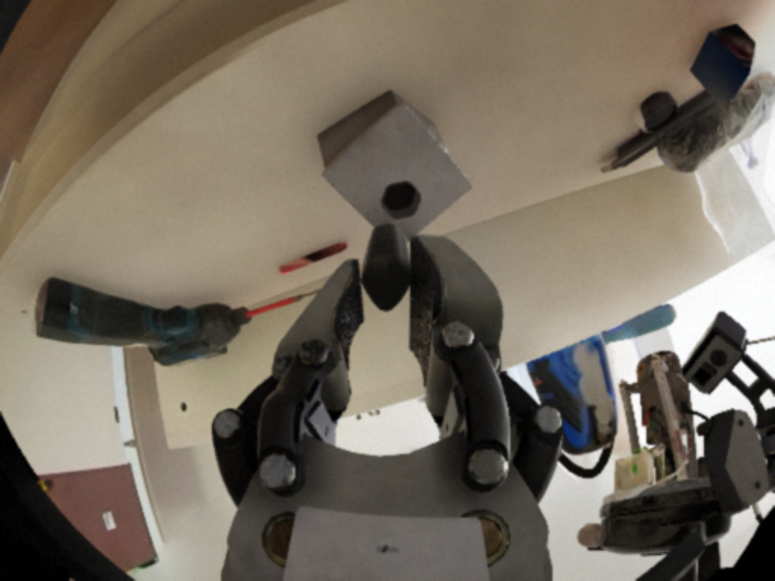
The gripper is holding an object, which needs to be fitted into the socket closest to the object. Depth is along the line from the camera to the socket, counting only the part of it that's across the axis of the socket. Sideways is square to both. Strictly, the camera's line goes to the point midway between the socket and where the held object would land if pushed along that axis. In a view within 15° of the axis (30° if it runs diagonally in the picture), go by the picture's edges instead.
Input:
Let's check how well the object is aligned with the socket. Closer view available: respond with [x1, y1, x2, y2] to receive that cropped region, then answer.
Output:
[280, 150, 470, 340]
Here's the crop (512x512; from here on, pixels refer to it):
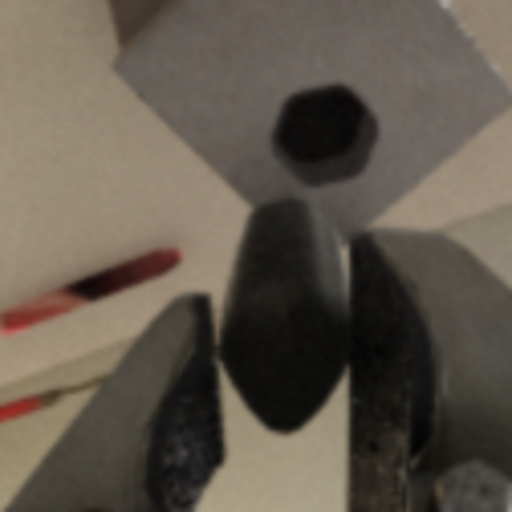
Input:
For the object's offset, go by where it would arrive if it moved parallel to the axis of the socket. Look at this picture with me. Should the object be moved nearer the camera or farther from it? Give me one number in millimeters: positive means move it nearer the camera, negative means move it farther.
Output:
+9.2 mm
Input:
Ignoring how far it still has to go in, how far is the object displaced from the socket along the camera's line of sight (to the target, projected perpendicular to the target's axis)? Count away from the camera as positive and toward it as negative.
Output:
+9.2 mm
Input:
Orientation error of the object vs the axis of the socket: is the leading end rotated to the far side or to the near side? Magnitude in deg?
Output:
6° to the near side
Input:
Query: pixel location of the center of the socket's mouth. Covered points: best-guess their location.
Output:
[325, 136]
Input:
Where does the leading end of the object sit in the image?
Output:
[288, 209]
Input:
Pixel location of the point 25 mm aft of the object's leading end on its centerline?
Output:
[286, 286]
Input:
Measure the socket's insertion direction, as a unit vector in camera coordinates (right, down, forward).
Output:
[-0.09, -0.49, 0.86]
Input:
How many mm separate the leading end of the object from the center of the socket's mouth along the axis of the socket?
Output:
Hard to tell from this far: probably 1 to 18 mm. A closer look would settle it.
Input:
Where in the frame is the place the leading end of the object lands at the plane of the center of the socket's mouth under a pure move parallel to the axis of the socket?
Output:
[286, 203]
